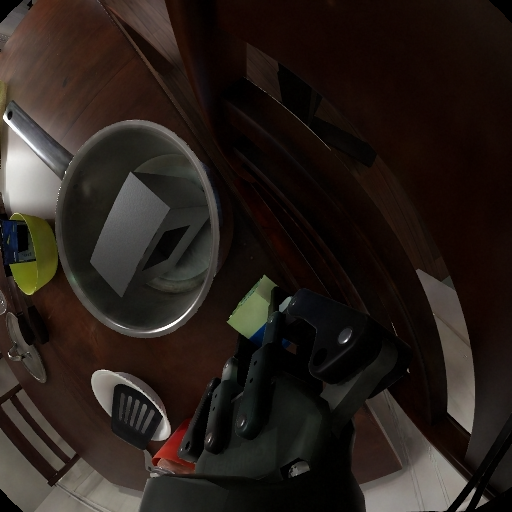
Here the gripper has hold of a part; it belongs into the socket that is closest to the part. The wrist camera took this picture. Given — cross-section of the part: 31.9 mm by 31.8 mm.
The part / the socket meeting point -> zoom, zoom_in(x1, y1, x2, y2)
zoom_in(150, 190, 330, 370)
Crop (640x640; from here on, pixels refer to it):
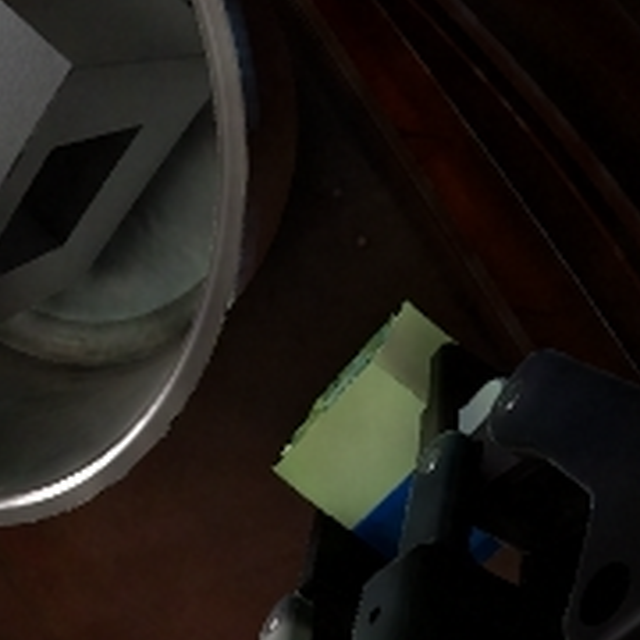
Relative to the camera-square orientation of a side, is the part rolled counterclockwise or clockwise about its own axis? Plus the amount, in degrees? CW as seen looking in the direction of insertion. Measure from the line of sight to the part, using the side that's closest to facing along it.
Counterclockwise, 29°
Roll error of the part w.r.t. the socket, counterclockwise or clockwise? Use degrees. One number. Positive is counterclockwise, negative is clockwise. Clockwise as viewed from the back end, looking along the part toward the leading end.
2
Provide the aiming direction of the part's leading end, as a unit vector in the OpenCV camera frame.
[-0.77, -0.64, 0.00]
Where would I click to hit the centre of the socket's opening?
[58, 203]
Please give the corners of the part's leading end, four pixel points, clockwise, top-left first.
[406, 300], [372, 360], [271, 470], [317, 399]
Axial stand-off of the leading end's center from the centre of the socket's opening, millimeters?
67.1 mm
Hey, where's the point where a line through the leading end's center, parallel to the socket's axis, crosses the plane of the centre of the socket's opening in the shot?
[91, 161]
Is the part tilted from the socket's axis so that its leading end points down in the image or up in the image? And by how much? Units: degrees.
Down, 1°
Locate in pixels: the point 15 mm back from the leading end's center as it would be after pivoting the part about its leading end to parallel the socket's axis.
[399, 430]
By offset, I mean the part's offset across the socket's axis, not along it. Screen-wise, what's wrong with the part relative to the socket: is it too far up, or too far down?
It's too far up on the screen.
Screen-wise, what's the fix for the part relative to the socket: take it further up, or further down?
Take it further down on the screen.
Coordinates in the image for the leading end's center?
[341, 382]
